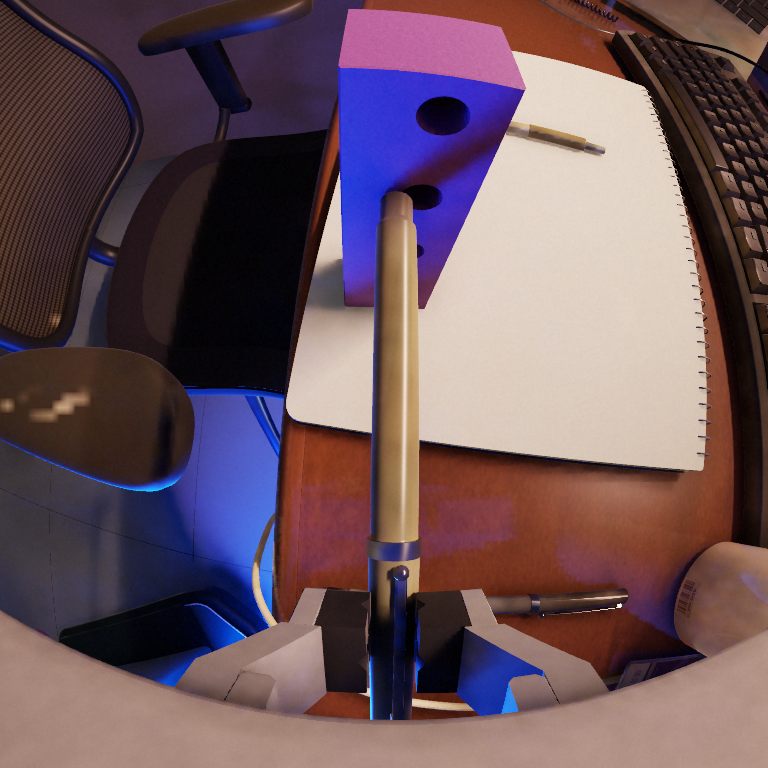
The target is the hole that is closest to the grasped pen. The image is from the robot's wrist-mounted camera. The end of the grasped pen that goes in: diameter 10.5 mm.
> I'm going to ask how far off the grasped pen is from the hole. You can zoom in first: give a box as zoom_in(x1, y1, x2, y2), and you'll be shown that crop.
zoom_in(290, 160, 470, 340)
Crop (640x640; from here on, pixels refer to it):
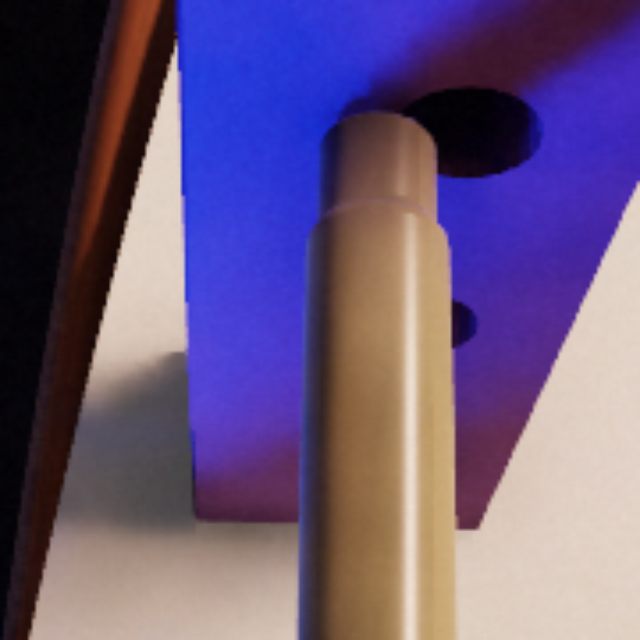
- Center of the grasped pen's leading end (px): [377, 143]
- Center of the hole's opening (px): [467, 134]
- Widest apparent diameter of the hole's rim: 153 px
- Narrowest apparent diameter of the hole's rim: 91 px
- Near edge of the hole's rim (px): [468, 86]
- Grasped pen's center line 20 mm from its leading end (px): [377, 362]
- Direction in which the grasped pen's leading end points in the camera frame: [0.01, -0.98, 0.20]
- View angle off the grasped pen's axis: 52°
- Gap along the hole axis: 0.8 mm
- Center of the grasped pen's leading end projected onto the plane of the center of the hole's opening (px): [376, 135]
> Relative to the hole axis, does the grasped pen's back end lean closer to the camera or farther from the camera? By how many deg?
0°
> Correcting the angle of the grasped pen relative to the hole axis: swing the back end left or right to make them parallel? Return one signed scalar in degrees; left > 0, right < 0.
0
